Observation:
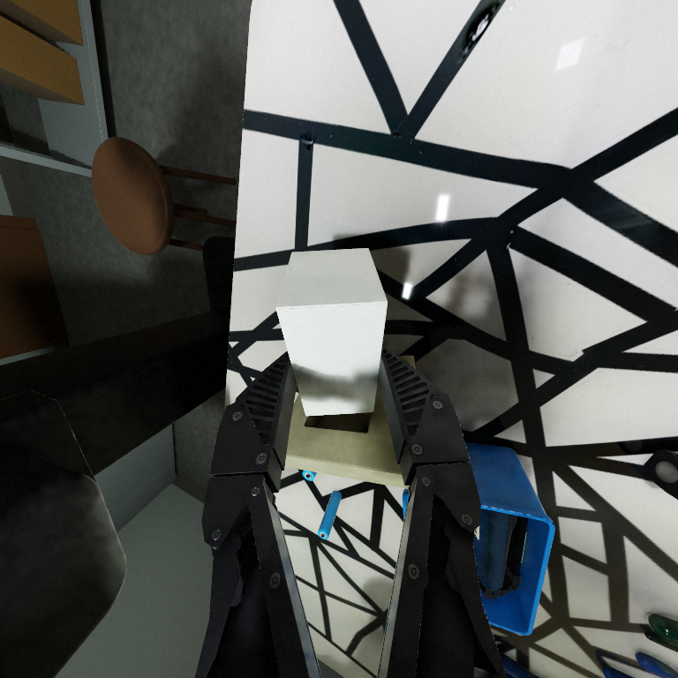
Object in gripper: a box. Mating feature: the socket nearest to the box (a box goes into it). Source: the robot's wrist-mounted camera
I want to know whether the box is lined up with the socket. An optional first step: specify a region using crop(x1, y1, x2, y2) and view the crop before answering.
crop(210, 210, 450, 450)
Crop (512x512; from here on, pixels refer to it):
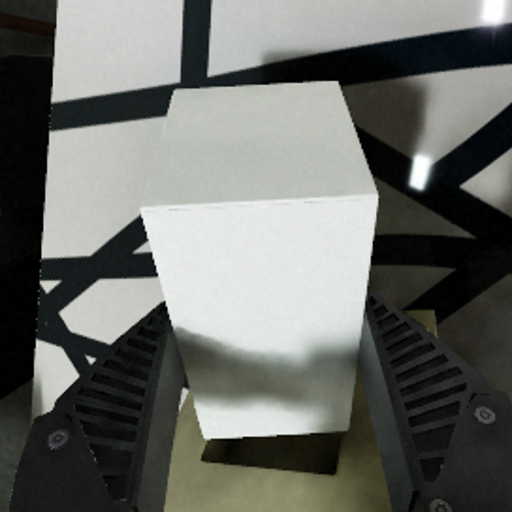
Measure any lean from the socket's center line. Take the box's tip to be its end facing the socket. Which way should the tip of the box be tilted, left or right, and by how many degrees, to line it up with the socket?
Right, 10 degrees
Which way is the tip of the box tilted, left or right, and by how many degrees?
Left, 10 degrees
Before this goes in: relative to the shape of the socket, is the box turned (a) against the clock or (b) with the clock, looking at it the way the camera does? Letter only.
a
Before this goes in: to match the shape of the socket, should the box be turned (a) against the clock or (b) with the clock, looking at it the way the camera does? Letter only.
b
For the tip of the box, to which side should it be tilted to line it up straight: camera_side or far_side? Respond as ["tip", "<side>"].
["tip", "camera_side"]
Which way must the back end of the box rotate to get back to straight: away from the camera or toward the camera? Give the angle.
Away from the camera, 9°
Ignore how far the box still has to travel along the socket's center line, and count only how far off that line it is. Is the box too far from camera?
Yes
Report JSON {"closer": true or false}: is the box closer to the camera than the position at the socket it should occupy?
{"closer": false}
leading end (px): [273, 361]
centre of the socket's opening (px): [284, 393]
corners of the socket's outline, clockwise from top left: [248, 334], [358, 334], [336, 475], [199, 461]
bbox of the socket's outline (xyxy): [199, 334, 358, 475]
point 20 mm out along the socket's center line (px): [274, 365]
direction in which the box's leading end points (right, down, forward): [0.04, 0.73, 0.68]
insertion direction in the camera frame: [0.25, 0.77, 0.59]
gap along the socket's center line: 20 mm
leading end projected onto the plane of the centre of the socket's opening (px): [283, 389]
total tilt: 14 deg
